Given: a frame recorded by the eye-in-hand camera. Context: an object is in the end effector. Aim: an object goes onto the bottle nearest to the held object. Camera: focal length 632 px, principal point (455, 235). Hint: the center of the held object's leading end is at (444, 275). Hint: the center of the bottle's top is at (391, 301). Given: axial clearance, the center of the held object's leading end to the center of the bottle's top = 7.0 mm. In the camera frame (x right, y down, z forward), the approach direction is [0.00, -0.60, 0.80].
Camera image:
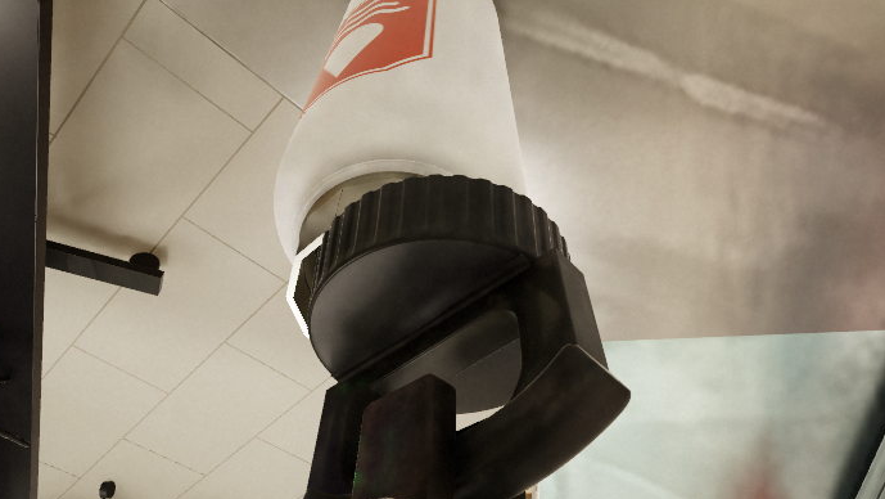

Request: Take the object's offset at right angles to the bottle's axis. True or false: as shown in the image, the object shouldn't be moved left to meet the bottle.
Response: False

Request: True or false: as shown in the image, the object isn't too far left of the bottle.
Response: True

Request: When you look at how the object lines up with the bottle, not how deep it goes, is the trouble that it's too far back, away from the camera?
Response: No

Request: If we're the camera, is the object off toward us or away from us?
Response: toward us

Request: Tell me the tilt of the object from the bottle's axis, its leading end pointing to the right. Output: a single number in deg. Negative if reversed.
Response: -1

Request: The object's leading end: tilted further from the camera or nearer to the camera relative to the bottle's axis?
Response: nearer

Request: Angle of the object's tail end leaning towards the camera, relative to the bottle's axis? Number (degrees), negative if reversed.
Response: -4
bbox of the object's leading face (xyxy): [317, 171, 569, 355]
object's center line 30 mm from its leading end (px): (444, 364)
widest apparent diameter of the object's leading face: 253 px
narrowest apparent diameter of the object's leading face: 183 px
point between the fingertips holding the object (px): (441, 417)
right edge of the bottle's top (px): (496, 308)
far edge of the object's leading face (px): (436, 355)
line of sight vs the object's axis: 44°
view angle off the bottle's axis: 43°
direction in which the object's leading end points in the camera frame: [-0.01, -0.65, 0.76]
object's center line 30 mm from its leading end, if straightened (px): (443, 358)
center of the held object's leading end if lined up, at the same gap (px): (389, 317)
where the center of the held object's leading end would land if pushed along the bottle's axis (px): (445, 259)
